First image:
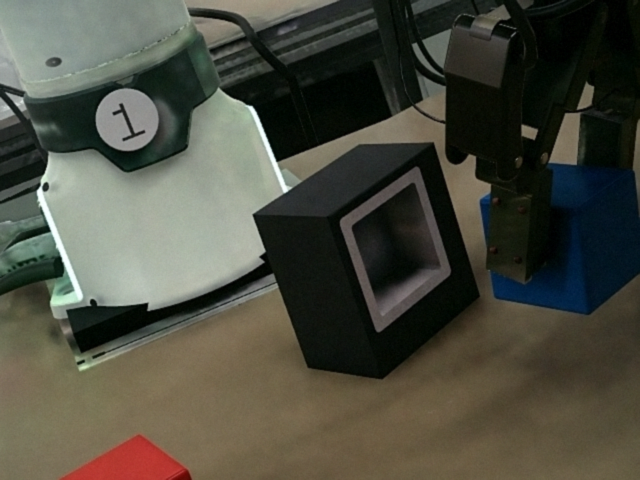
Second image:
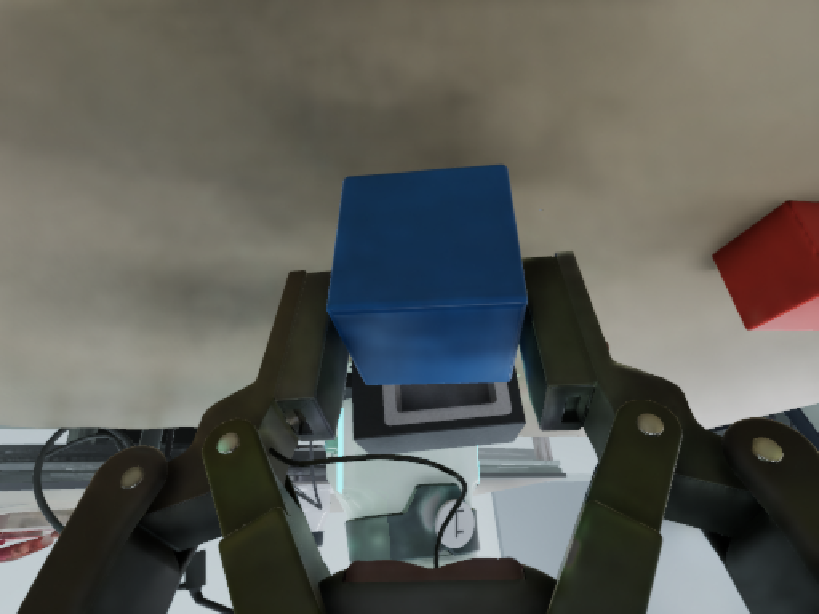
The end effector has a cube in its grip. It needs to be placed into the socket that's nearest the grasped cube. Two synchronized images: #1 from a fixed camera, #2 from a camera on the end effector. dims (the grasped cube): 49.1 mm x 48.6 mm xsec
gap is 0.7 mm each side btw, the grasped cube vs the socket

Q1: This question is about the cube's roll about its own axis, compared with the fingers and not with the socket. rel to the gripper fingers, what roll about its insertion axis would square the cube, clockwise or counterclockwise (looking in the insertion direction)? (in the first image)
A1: counterclockwise
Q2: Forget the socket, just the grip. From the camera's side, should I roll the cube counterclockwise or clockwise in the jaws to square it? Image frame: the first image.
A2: counterclockwise
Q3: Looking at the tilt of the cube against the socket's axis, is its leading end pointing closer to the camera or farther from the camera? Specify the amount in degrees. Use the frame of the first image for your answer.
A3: 3.2° closer
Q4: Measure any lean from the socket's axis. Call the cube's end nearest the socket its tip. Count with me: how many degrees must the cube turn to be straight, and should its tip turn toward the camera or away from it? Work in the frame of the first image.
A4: 3.2 degrees, away from the camera.
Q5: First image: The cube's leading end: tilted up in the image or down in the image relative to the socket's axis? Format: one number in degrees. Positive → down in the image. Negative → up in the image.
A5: -4.5
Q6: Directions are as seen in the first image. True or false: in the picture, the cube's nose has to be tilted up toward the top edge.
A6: False
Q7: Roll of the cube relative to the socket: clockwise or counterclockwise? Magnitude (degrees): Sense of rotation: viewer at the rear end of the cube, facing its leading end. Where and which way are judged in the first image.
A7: 4.8° clockwise
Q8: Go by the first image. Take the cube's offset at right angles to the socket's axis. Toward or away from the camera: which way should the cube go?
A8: Away from the camera
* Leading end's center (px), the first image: (515, 229)
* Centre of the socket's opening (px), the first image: (397, 248)
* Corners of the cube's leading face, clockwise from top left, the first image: (477, 198), (538, 160), (551, 256), (492, 299)
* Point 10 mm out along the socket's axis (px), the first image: (413, 249)
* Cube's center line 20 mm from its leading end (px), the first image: (553, 234)
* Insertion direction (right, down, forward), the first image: [-0.70, -0.03, 0.71]
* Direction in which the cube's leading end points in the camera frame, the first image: [-0.73, -0.11, 0.67]
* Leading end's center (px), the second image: (435, 322)
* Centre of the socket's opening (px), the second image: (441, 360)
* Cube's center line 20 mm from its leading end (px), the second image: (431, 291)
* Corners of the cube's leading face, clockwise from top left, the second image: (372, 271), (498, 264), (511, 383), (364, 387)
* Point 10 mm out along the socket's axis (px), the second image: (440, 353)
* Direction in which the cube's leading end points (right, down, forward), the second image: [0.11, 0.53, 0.84]
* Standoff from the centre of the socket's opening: 75 mm
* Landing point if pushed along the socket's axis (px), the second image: (441, 383)
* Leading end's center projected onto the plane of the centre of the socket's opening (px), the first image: (392, 224)
